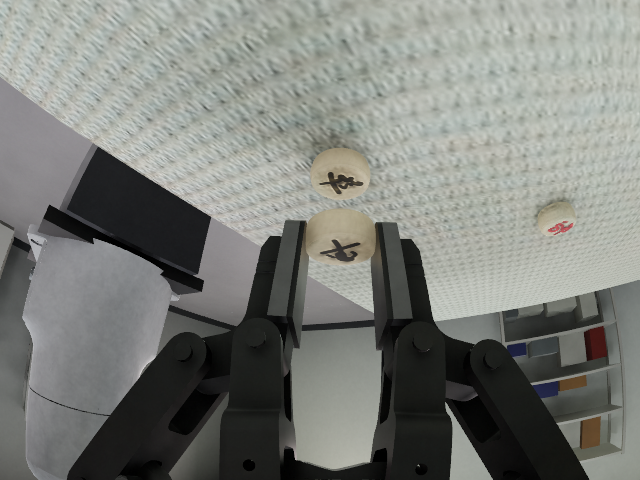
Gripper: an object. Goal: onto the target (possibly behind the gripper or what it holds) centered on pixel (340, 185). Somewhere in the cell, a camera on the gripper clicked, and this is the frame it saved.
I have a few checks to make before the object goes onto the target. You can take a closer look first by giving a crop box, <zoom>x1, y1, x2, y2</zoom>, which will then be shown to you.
<zoom>250, 100, 420, 270</zoom>
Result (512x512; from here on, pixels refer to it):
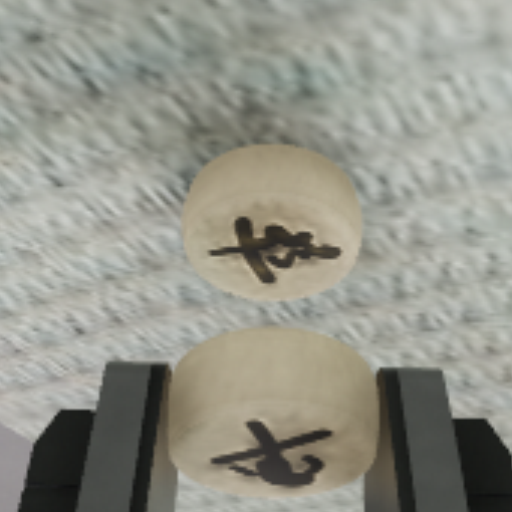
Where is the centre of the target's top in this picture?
(271, 256)
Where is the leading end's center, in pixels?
(273, 378)
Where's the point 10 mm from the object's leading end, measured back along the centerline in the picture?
(272, 454)
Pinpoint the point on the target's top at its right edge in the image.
(358, 258)
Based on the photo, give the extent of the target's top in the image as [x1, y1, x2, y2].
[185, 200, 357, 304]
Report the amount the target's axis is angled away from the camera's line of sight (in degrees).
53
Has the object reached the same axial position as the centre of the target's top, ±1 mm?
no
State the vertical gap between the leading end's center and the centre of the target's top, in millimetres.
22.7
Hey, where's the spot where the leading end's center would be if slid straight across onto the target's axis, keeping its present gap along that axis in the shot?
(267, 403)
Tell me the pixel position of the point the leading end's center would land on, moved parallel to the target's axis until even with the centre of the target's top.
(276, 226)
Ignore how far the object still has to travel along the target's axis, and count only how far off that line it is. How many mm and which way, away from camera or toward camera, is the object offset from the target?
6.4 mm toward the camera.
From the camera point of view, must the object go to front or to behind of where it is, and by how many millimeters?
To behind, 6.4 mm
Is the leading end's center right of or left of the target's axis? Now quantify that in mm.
0.6 mm right
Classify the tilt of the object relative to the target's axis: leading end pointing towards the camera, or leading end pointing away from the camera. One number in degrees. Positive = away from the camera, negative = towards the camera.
1
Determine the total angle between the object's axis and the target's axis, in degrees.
1
